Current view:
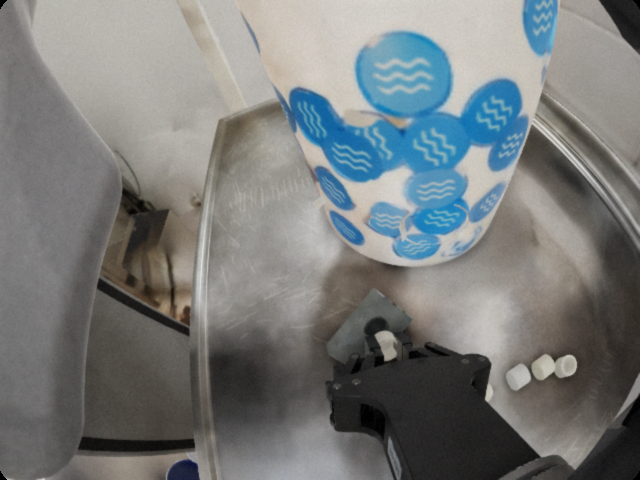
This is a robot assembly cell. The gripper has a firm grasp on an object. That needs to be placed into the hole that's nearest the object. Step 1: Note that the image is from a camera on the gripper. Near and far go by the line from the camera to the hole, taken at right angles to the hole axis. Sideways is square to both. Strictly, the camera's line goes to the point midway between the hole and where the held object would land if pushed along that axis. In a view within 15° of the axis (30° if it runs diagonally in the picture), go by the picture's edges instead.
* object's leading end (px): (382, 341)
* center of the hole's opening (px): (376, 329)
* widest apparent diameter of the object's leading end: 25 px
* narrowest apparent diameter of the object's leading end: 20 px
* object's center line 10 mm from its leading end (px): (385, 347)
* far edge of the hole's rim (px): (382, 338)
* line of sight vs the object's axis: 32 degrees
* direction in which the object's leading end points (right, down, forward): [-0.03, -0.13, 0.99]
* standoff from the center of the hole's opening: 0.0006 m
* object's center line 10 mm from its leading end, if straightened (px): (386, 347)
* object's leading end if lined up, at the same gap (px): (376, 329)
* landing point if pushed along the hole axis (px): (382, 340)

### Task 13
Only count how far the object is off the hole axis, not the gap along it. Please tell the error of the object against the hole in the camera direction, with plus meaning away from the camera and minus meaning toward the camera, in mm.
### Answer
+11.5 mm
